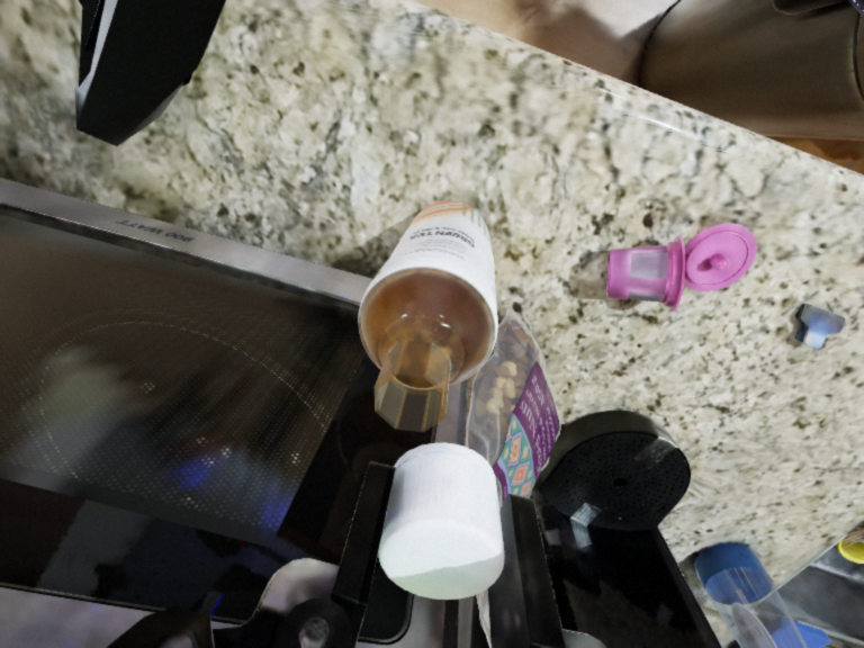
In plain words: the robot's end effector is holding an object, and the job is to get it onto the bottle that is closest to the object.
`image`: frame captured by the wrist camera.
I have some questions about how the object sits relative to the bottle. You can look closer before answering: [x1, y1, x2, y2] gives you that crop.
[250, 318, 580, 648]
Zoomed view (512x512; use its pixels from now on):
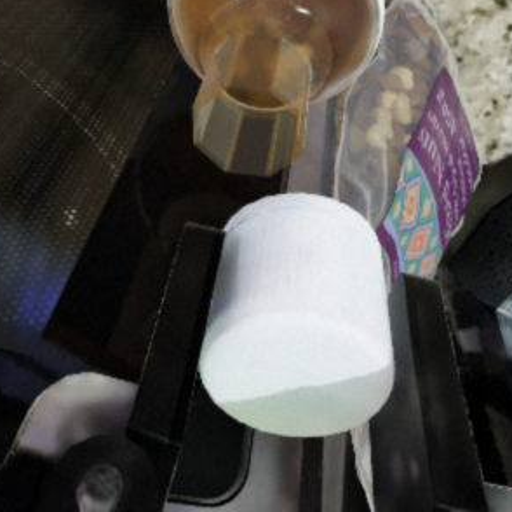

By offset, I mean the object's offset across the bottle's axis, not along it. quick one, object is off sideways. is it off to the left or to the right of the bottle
to the right

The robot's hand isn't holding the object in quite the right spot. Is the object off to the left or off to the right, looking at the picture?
It's off to the right.

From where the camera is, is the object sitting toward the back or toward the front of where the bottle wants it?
back

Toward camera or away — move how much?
8.3 mm toward the camera.

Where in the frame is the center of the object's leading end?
(298,253)

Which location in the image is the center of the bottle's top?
(248,131)

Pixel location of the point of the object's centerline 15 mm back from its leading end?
(292,326)

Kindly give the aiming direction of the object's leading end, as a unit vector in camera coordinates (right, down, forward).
[0.09, -0.46, 0.89]

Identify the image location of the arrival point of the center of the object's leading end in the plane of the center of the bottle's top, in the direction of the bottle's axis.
(306,171)
